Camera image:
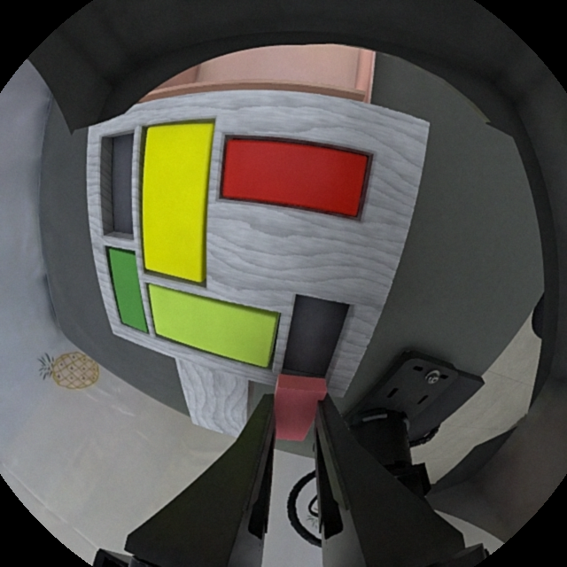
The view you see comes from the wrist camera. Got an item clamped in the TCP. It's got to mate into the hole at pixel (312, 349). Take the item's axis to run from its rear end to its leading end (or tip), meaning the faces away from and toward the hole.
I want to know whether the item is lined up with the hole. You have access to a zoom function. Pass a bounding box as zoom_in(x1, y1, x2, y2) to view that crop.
zoom_in(170, 230, 420, 480)
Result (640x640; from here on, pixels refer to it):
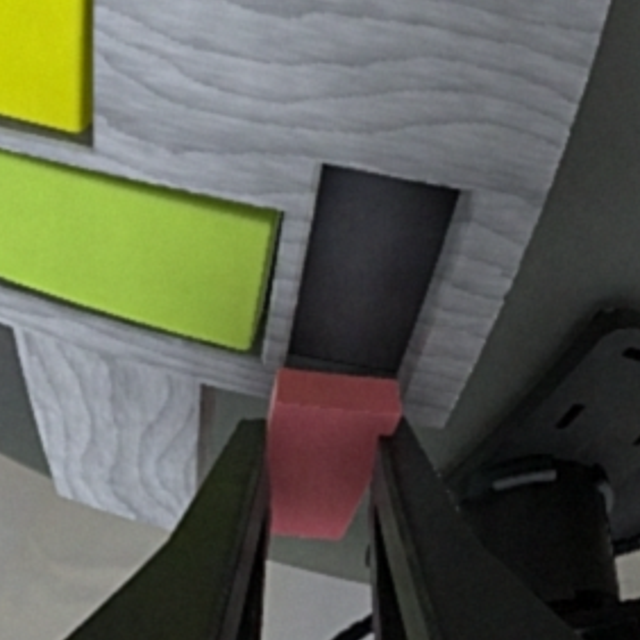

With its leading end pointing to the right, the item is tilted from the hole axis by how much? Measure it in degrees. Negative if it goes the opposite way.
-7

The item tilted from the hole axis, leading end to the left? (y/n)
yes

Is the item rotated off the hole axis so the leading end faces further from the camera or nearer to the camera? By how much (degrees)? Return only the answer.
1 degree further

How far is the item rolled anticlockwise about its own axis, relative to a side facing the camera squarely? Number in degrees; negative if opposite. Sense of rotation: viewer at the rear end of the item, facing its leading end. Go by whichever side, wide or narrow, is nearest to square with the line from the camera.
-10

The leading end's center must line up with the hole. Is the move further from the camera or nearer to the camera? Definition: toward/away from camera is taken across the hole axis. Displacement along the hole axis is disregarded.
nearer

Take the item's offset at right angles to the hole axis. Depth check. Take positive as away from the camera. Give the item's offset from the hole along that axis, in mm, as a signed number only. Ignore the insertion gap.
+30.0

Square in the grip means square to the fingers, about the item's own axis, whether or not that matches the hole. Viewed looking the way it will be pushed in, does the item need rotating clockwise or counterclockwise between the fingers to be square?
counterclockwise

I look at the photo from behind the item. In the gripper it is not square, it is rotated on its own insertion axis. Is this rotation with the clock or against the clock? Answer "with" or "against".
with
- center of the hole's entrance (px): [364, 304]
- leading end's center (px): [314, 449]
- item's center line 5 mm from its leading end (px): [314, 472]
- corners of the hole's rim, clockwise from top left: [317, 162], [477, 192], [398, 406], [277, 384]
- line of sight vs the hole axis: 41 degrees
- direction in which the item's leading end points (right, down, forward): [0.03, -0.43, 0.90]
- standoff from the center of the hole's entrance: 0.75 cm
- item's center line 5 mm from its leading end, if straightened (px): [310, 472]
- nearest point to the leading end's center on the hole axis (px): [361, 338]
